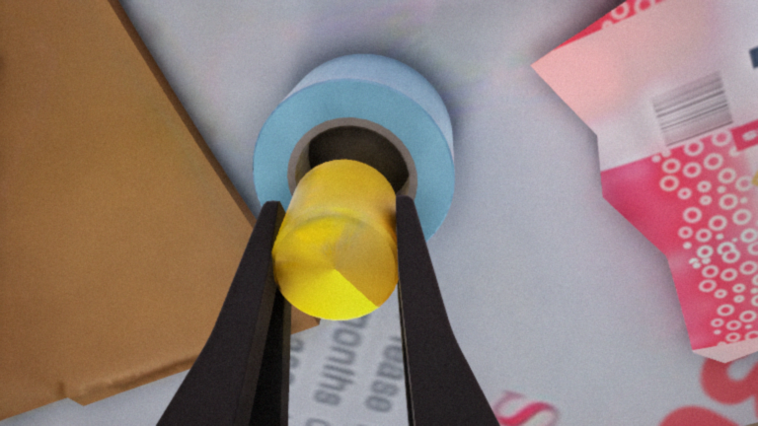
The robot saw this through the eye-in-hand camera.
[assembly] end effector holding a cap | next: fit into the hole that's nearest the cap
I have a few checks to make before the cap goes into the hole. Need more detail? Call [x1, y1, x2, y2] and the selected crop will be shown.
[230, 80, 490, 340]
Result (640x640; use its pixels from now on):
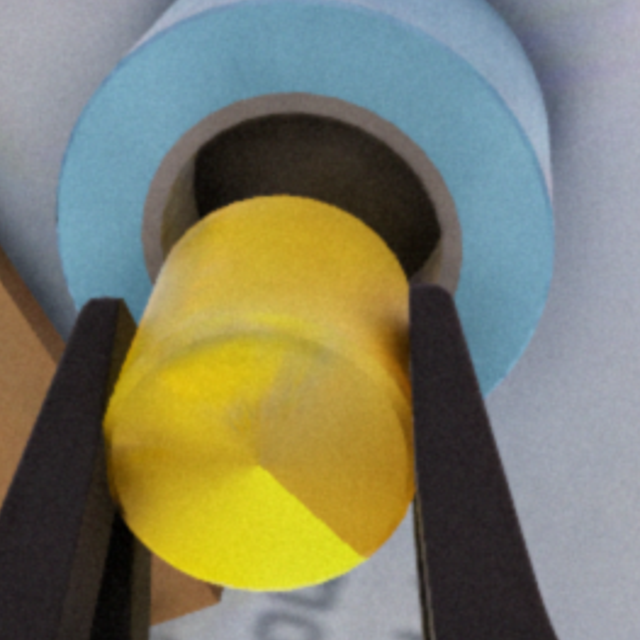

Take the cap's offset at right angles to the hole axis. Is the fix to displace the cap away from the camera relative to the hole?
No

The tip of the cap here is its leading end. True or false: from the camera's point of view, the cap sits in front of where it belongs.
False

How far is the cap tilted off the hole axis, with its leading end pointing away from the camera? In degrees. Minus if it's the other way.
4

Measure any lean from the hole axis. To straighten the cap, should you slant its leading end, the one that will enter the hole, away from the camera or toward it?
toward

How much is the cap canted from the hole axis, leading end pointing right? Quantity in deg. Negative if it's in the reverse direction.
-4
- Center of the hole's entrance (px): [300, 248]
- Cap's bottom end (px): [283, 318]
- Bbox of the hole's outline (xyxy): [160, 112, 442, 373]
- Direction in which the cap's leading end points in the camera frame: [0.01, -0.41, 0.91]
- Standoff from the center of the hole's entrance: 3 mm
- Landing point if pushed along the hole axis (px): [287, 307]
